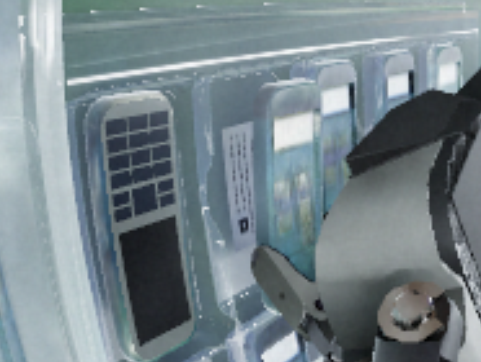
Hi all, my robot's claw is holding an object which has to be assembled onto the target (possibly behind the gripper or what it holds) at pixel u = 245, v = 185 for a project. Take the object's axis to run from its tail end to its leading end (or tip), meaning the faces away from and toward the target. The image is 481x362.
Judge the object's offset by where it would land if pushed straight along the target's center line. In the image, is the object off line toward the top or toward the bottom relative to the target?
Toward the bottom
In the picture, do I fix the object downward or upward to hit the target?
Fix it upward in the picture.
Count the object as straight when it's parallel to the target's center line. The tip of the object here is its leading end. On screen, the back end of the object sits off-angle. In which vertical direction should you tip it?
Up
